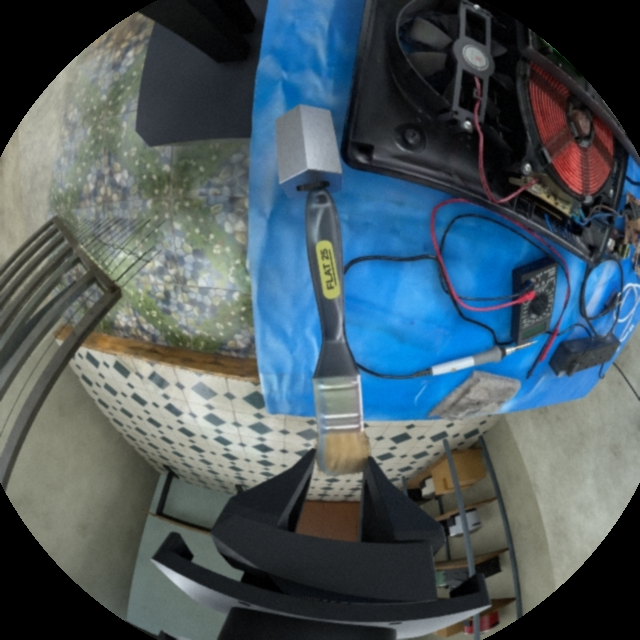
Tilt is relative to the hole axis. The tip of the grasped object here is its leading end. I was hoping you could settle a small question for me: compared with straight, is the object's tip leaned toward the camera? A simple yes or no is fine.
No
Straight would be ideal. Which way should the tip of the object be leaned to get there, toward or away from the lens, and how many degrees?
Toward the lens, 5°
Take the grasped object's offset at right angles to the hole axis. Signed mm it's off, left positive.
-3 mm
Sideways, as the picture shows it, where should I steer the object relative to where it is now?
Further left
